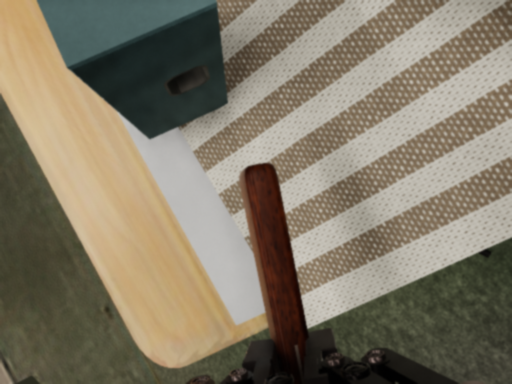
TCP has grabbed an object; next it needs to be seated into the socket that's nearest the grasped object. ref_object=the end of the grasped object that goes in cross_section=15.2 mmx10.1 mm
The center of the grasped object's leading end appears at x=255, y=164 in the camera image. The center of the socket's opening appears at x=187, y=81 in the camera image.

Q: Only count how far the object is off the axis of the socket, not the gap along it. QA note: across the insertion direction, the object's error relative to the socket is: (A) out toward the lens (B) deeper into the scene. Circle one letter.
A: A

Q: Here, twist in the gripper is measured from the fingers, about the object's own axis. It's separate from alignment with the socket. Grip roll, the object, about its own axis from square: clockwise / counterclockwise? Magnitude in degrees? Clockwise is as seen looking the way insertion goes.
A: Clockwise, 18 deg

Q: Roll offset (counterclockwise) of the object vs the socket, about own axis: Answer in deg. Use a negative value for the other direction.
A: -9

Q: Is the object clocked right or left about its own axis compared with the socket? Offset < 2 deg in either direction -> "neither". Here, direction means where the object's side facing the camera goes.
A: Right
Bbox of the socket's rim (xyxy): [166, 67, 207, 94]
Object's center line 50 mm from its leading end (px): x=286, y=326
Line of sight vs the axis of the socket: 73 deg
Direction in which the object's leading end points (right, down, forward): [-0.19, -0.98, 0.05]
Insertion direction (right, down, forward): [-0.42, -0.91, 0.04]
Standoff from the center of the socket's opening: 34.1 mm
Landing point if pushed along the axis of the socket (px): x=208, y=64
